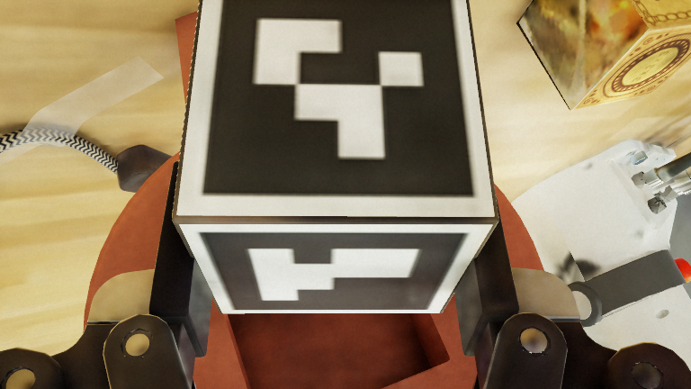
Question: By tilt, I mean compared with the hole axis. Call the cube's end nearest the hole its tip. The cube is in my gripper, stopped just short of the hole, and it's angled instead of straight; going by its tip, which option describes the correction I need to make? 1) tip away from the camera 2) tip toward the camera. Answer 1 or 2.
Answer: 1
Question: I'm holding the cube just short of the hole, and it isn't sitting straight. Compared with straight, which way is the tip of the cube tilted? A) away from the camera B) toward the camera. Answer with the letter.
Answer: B
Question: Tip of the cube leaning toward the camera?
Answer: Yes
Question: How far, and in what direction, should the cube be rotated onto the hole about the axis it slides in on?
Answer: 21 degrees counterclockwise
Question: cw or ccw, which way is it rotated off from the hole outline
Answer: cw
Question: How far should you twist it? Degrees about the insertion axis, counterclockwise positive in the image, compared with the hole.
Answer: +21
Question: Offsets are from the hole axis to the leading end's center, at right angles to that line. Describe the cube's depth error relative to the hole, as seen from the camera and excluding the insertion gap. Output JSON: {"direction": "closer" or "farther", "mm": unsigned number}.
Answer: {"direction": "farther", "mm": 17.4}
